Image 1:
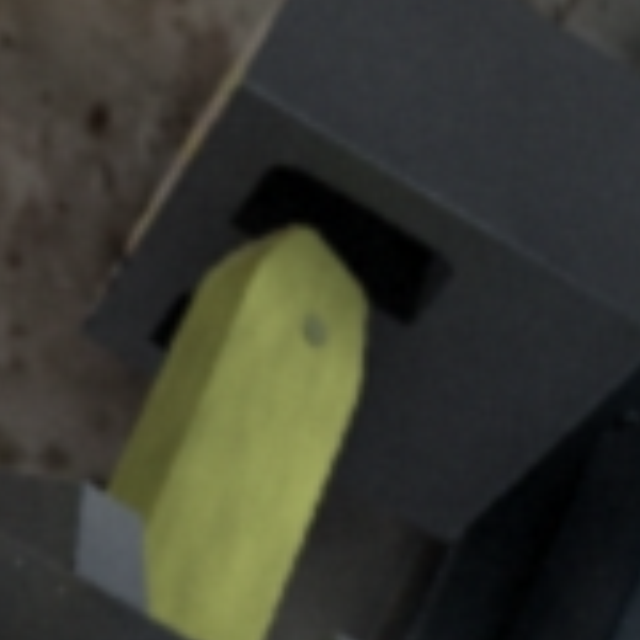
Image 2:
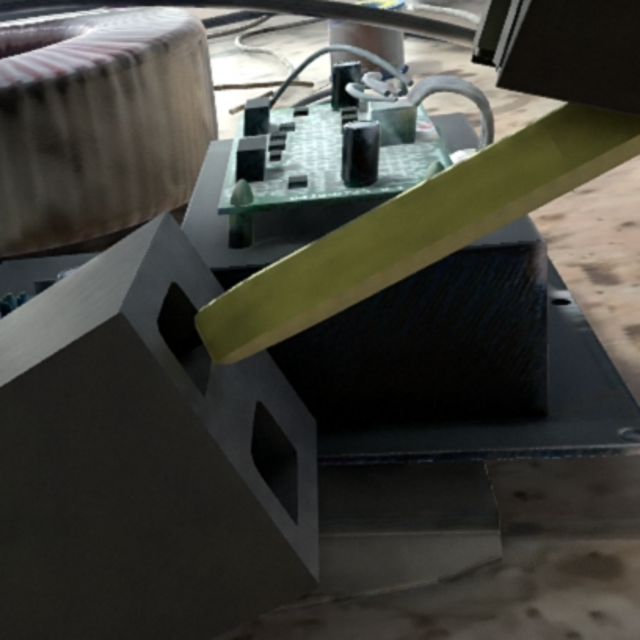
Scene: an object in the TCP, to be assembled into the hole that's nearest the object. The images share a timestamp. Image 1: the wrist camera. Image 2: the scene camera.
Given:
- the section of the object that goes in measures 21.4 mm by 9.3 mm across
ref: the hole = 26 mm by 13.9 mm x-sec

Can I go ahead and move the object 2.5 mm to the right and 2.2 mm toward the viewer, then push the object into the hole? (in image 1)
No. Tilt the object's back end 3° toward the viewer, pivoting on its leading end. Roll it 25° anticlockwise, as seen from its back end. Then make that move, and slide it straight in.
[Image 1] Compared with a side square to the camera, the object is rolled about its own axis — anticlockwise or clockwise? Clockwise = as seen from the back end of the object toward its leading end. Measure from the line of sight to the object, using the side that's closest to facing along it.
clockwise
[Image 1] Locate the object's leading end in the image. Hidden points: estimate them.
(314, 263)
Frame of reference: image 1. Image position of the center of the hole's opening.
(344, 244)
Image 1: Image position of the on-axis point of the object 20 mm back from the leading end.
(262, 382)
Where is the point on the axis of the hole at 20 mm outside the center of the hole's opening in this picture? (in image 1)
(299, 355)
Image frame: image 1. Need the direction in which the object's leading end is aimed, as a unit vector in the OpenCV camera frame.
[0.29, -0.57, 0.77]
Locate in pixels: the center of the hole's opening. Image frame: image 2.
(187, 332)
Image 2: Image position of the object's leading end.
(210, 341)
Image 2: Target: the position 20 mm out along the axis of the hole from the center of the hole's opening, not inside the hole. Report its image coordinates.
(292, 269)
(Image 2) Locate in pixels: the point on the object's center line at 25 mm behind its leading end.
(350, 267)
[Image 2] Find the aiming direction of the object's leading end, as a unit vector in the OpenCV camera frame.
[-0.81, 0.46, 0.35]
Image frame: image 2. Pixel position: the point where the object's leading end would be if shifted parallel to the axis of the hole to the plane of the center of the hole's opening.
(195, 350)
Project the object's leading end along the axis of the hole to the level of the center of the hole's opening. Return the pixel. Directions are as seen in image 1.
(320, 248)
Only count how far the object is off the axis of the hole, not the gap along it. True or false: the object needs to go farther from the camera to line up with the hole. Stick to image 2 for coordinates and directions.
True
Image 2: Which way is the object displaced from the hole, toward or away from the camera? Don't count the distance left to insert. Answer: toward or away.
toward
